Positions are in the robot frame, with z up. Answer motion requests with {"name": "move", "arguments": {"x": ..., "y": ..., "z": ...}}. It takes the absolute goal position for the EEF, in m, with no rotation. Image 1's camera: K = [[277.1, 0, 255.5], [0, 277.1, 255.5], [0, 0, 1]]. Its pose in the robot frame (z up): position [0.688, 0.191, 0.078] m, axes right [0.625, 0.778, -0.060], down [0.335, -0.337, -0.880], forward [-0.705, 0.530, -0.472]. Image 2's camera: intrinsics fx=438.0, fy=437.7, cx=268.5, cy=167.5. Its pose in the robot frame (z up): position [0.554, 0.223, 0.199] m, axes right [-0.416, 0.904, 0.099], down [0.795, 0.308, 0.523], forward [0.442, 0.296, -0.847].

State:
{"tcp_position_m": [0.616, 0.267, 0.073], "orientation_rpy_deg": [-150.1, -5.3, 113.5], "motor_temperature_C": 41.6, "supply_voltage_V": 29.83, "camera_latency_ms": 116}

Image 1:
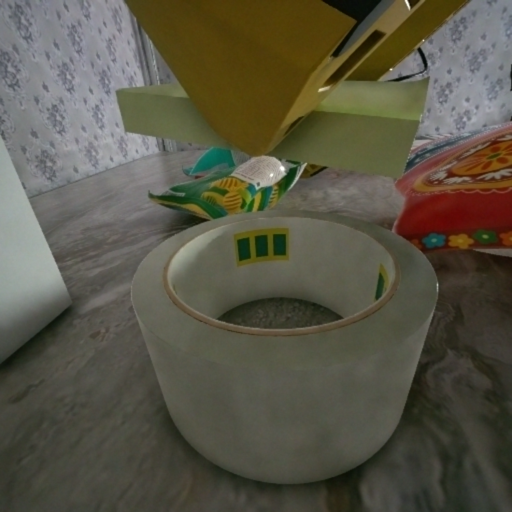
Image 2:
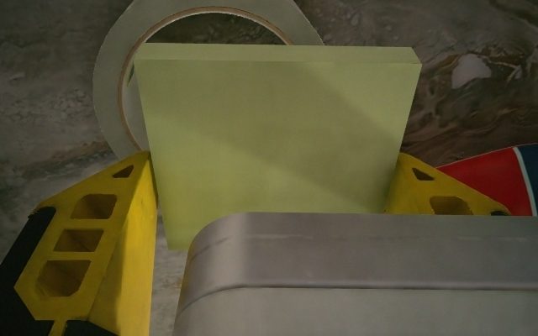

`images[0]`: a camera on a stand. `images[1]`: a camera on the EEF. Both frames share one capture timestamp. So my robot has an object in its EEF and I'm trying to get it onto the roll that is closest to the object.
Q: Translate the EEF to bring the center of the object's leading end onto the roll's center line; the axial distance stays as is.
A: {"name": "move", "arguments": {"x": 0.625, "y": 0.251, "z": 0.073}}
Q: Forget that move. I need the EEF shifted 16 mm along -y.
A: {"name": "move", "arguments": {"x": 0.616, "y": 0.251, "z": 0.073}}
